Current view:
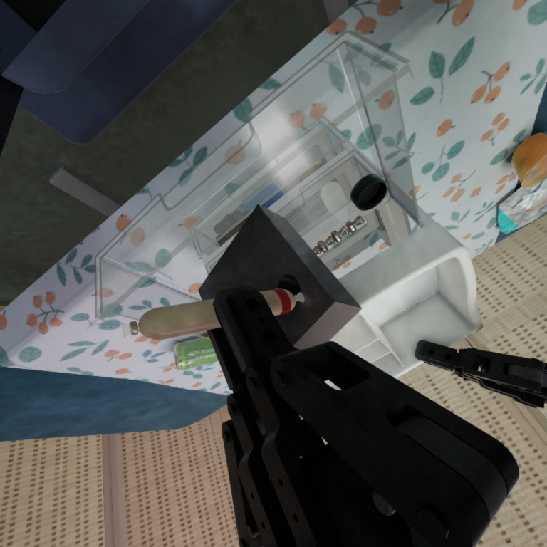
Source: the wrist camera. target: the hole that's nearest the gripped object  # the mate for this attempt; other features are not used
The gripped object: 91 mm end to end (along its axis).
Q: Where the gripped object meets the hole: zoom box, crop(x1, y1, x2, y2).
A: crop(220, 230, 340, 350)
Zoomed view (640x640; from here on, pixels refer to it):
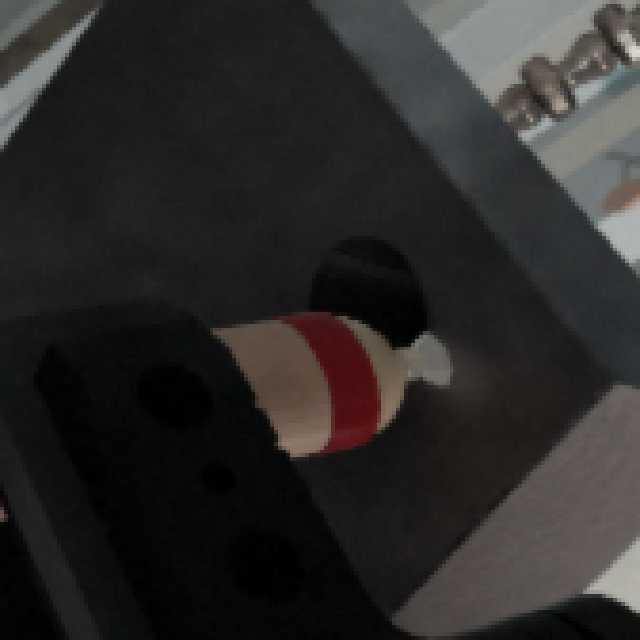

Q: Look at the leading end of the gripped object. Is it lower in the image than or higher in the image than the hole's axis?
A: lower

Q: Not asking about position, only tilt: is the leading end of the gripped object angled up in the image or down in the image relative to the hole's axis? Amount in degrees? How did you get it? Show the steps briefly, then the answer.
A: Leading end at [434, 358]
20 mm back along its center line: [279, 387]
If it were straight, that would be at [307, 329]
The difference has a component of 64.1 px down in the image
At about 10.2 px/mm, that's 64.1 / 10.2 = 6.3 mm
Its rear end leans asin(6.3 / 20) = 18° that way, so its leading end points up in the image
Answer: 18° up

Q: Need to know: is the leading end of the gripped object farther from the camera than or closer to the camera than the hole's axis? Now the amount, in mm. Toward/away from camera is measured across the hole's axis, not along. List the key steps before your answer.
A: Leading end at [434, 358], hole at [365, 314]
Gap along the axis ≈ 1.0 mm
Pushed straight in, it lands at [439, 360]
Its miss has a component of 82.8 px closer to the camera
Scale that way ≈ 6.97 px/mm
Offset = 82.8 / 6.97 = 11.9 mm
Answer: 11.9 mm closer

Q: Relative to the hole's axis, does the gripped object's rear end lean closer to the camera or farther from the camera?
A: farther

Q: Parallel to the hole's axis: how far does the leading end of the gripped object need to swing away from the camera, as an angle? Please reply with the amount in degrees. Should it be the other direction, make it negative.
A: +9

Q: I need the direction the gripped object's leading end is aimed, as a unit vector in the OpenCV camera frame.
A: [0.82, -0.09, 0.56]

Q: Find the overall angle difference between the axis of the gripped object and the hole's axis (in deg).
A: 20
